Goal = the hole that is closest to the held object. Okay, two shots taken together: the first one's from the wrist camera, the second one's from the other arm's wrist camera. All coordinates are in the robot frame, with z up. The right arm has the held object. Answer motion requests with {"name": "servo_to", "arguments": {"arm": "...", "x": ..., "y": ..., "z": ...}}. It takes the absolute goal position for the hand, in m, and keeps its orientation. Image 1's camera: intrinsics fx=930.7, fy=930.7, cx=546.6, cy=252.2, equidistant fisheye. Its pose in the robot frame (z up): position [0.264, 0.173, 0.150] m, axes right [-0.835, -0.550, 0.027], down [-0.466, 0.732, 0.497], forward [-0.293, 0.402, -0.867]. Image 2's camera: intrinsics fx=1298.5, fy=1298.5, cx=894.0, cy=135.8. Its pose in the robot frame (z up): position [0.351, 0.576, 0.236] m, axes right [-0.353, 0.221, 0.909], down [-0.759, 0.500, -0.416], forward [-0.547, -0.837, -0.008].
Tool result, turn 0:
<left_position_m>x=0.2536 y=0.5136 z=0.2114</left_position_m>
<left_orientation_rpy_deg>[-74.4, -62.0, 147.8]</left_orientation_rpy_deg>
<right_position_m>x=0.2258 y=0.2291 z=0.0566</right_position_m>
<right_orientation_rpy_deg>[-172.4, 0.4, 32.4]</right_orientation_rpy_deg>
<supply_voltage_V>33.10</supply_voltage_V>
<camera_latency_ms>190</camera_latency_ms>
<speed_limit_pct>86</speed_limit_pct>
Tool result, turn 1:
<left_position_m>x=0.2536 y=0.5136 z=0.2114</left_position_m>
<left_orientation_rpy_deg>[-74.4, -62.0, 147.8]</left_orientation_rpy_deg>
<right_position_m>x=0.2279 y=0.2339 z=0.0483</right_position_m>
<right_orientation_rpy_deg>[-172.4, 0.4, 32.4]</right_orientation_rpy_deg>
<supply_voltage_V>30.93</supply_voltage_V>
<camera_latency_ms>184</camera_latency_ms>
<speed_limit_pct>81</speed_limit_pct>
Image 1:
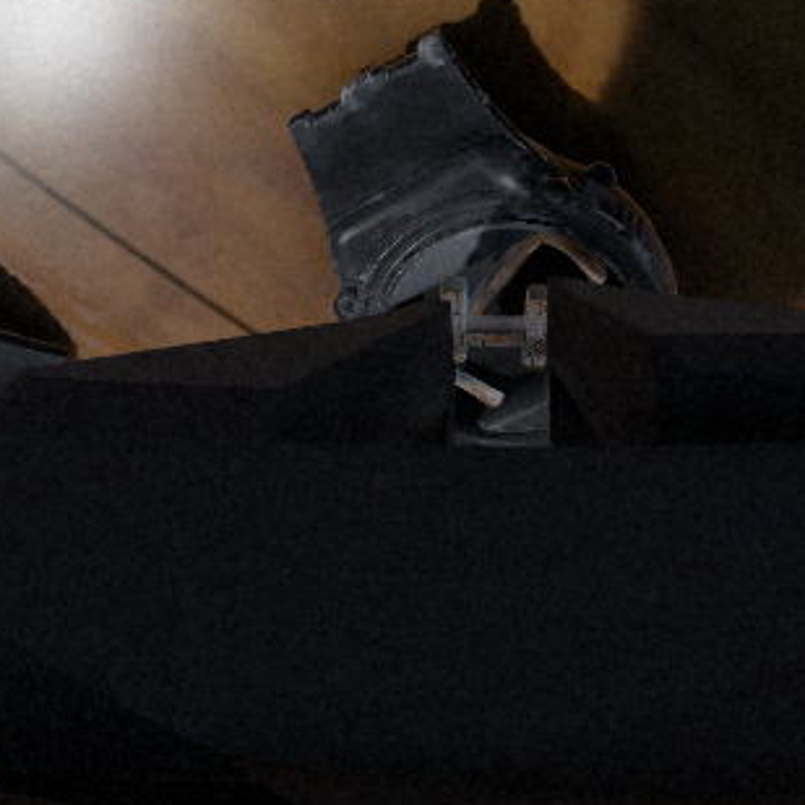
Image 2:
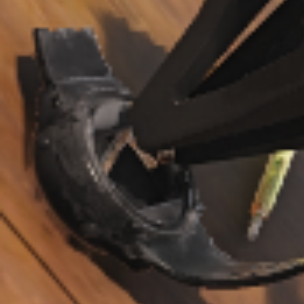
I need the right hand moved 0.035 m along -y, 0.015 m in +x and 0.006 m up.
{"name": "servo_to", "arguments": {"arm": "right", "x": 0.2429, "y": 0.1989, "z": 0.0543}}
